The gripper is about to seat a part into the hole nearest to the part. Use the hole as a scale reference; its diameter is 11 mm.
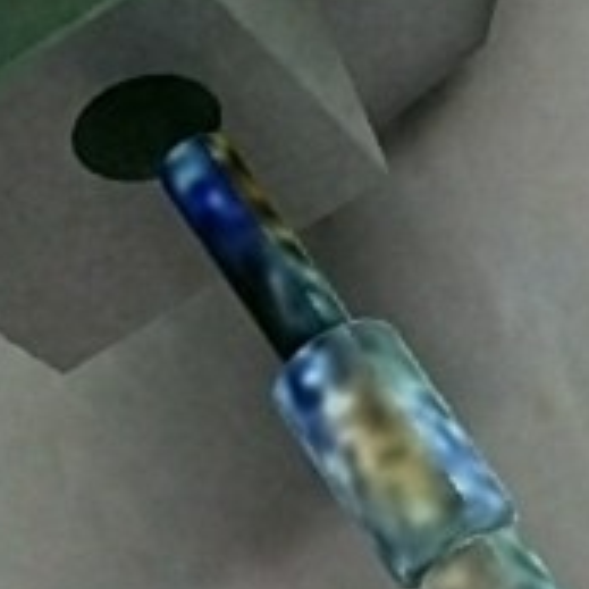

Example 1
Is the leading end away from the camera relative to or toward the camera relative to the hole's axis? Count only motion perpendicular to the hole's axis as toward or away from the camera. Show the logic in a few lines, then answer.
Leading end at (189, 154), hole at (147, 129)
Gap along the axis ≈ 1.1 mm
Pushed straight in, it lands at (184, 142)
Its miss has a component of 24.2 px away from the camera
Scale that way ≈ 9.25 px/mm
Offset = 24.2 / 9.25 = 2.6 mm
Answer: away

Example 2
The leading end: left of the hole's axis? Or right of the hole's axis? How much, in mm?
right, 2.1 mm

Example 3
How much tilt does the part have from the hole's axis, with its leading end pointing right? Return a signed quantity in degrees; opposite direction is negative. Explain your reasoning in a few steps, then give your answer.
Leading end at (189, 154)
30 mm back along its center line: (408, 475)
If it were straight, that would be at (319, 485)
The difference has a component of 88.2 px right
At about 14.21 px/mm, that's 88.2 / 14.21 = 6.2 mm
Its back end leans asin(6.2 / 30) = 12° that way, so its leading end points left
Answer: -12

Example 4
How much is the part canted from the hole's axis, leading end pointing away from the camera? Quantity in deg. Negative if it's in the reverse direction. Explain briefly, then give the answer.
If it were straight, the part would be seen about 51° from end-on
It's seen about 61° from end-on
Its back end leans 61 - 51 = 10° away from the camera, so its leading end points toward the camera
Answer: -10
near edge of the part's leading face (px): (182, 133)
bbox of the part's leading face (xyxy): [153, 125, 224, 182]
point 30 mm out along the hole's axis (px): (277, 463)
